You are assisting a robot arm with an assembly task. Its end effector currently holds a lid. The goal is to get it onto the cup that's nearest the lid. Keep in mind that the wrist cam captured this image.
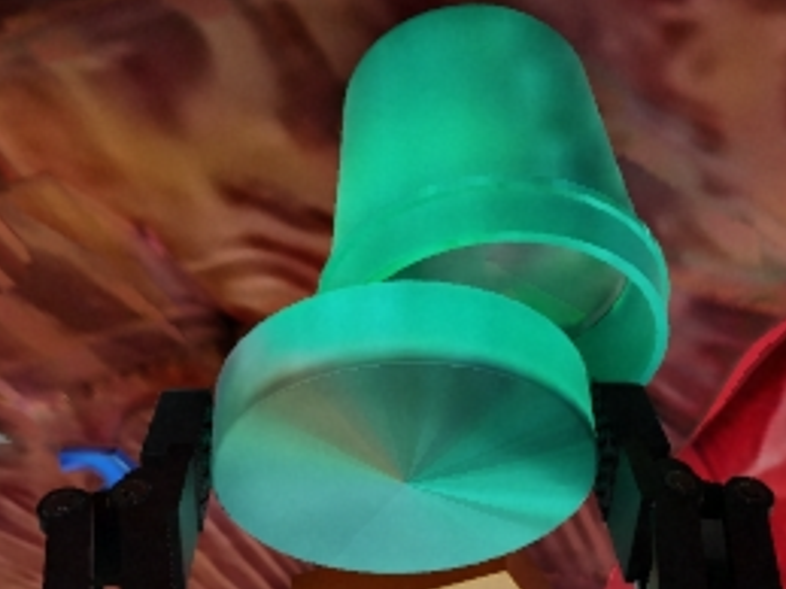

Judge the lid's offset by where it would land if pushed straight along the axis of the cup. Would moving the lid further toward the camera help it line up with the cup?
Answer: Yes
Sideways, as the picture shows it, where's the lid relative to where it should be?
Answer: Too far left
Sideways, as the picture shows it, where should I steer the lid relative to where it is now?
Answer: Further right
